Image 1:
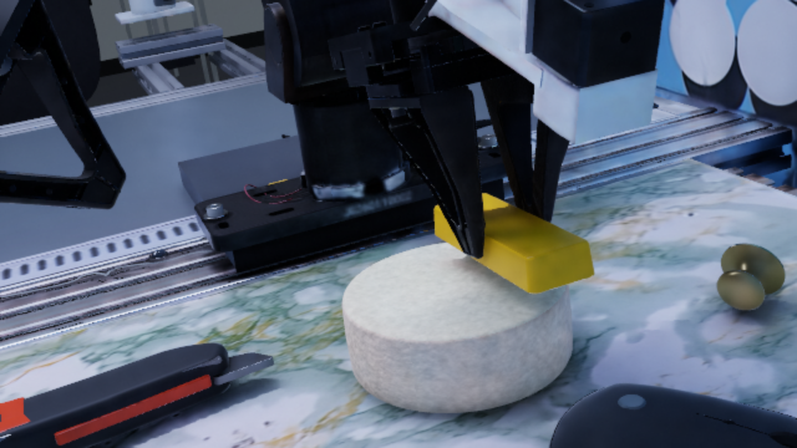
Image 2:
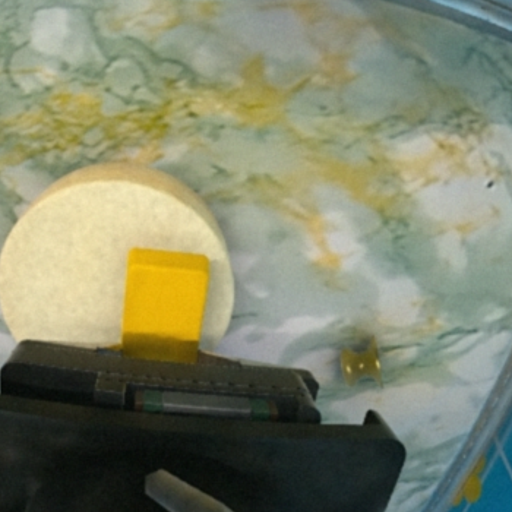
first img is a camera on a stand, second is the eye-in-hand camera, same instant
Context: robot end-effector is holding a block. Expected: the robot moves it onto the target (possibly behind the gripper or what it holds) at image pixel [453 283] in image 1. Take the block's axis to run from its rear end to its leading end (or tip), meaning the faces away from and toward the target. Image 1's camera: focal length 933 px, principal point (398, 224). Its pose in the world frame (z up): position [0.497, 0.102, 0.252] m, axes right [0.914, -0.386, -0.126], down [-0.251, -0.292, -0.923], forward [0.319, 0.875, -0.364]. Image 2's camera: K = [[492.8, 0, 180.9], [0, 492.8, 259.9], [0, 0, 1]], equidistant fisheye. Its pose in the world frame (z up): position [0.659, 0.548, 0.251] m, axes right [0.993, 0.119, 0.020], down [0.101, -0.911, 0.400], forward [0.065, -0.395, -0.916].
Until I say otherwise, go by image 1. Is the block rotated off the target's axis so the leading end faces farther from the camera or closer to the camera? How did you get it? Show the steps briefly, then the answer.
If it were straight, the block would be seen about 66° from end-on
It's seen about 69° from end-on
Its rear end leans 69 - 66 = 3° farther from the camera, so its leading end points closer to the camera
=> closer

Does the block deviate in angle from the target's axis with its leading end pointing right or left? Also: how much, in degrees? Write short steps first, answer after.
Leading end at (508, 254)
10 mm back along its center line: (505, 232)
If it were straight, that would be at (506, 232)
The difference has a component of 0.4 px left
At about 2.34 px/mm, that's 0.4 / 2.34 = 0.2 mm
Its rear end leans asin(0.2 / 10) = 1° that way, so its leading end points right
=> 1° right

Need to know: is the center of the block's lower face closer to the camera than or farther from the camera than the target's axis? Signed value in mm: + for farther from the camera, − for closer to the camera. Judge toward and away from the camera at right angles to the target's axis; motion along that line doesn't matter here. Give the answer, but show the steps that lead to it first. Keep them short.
Image 1: leading end at (508, 254), target at (453, 283)
Image 2: leading end at (156, 358), target at (112, 300)
Let g be the gap along the axis, d the offset away from image 1's camera, and s the offset to the right in image 1
s ≈ 25.3 mm
In image 1 it looks 10.1 mm out along the axis: 0.9 g + 0.43 d - 0.01 s = 10.1
In image 2 it looks 18.9 mm out along the axis: 0.49 g - 0.83 d + 0.26 s = 18.9
Solving: g = 14.5 mm, d = -6.3 mm
=> -6.3

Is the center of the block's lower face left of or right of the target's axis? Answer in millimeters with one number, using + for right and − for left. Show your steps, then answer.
Leading end at (508, 254), target at (453, 283)
Gap along the axis ≈ 14.6 mm
Pushed straight on, it lands at (510, 284)
Its miss has a component of 57.3 px right
Scale that way ≈ 2.26 px/mm
Offset = 57.3 / 2.26 = 25.4 mm
=> +25.4
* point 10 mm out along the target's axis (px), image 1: (450, 263)
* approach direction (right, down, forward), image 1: [0.13, 0.92, 0.36]
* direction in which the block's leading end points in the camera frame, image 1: [0.14, 0.94, 0.31]
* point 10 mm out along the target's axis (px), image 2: (109, 312)
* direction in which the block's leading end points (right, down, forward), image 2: [-0.03, -0.35, 0.94]
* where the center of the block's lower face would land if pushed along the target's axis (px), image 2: (157, 338)
